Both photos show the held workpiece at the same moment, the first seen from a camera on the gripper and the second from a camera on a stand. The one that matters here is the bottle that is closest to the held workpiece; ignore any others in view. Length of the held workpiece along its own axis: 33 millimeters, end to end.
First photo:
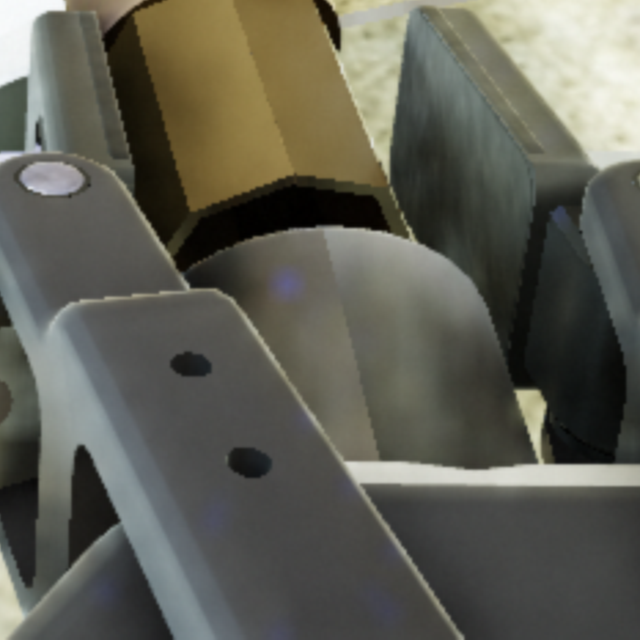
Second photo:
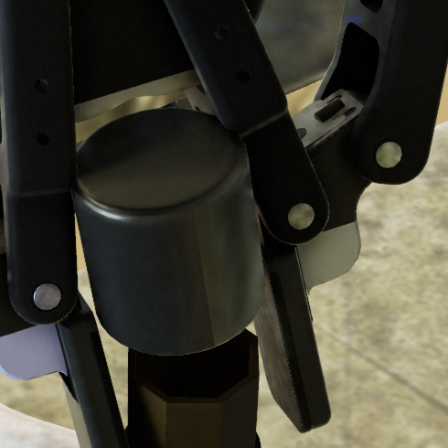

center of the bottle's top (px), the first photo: (279, 259)
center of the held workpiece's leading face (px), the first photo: (304, 337)
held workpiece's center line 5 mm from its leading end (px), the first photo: (315, 384)
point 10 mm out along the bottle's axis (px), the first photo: (309, 350)
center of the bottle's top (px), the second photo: (193, 355)
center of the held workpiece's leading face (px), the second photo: (181, 301)
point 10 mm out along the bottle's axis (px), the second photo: (194, 316)
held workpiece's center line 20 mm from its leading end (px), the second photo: (166, 216)
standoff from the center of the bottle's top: 11 mm
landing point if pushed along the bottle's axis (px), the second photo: (180, 343)
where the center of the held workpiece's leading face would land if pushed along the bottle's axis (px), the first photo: (272, 237)
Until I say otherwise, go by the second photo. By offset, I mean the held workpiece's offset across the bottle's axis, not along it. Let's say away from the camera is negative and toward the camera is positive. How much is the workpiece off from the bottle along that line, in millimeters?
-3 mm
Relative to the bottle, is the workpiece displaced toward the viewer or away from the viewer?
Away from the viewer
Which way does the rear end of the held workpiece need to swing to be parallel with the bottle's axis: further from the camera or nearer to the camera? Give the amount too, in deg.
2.5° nearer
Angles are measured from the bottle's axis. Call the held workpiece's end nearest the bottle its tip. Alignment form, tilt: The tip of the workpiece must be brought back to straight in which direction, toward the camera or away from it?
The tip must be brought back 2.5° away from the camera.
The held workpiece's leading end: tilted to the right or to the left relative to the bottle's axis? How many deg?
8.4° right
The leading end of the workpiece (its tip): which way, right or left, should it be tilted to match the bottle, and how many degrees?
Left, 8.4°
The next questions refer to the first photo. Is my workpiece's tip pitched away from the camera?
Yes.
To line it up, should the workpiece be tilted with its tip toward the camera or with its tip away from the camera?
Tilt it 7.3° with its tip toward the camera.
